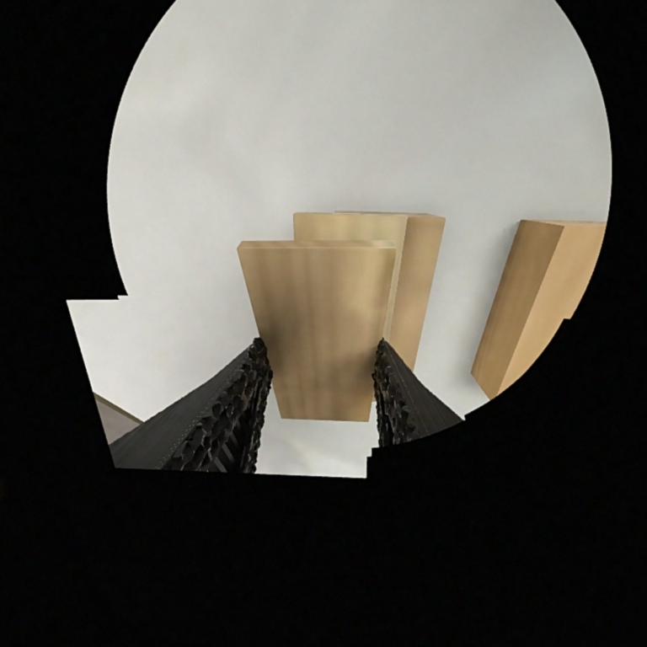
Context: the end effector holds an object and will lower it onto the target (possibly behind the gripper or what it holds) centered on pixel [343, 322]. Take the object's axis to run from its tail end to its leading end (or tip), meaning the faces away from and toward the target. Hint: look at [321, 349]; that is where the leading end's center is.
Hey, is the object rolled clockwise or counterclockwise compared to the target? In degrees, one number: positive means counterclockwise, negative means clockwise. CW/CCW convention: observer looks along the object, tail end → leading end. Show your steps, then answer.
Across its leading end, its midline runs from [267, 348] to [377, 350]
Matched to the target, that would run from [267, 347] to [377, 352]
So it's rolled about 2° counterclockwise
Answer: 2
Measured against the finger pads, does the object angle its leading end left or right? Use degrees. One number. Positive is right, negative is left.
0
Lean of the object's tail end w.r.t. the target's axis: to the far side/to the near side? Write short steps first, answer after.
If it were straight, the object would be seen about 32° from end-on
It's seen about 47° from end-on
Its tail end leans 47 - 32 = 15° to the far side, so its leading end points to the near side
Answer: Far side
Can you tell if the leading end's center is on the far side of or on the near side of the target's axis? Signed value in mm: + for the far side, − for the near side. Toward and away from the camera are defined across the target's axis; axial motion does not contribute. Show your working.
Leading end at [321, 349], target at [343, 322]
Gap along the axis ≈ 20.0 mm
Pushed straight on, it lands at [324, 328]
Its miss has a component of 6.3 px to the far side
Scale that way ≈ 1.8 px/mm
Offset = 6.3 / 1.8 = 3.5 mm
Answer: 3.5
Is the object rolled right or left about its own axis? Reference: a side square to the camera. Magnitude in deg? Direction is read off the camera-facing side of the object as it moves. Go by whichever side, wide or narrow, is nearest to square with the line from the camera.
5° left
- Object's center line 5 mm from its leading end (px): [321, 358]
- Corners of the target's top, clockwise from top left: [292, 212], [408, 215], [380, 402], [297, 398]
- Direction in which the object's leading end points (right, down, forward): [0.06, -0.66, 0.75]
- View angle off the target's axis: 26°
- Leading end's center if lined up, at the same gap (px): [343, 343]
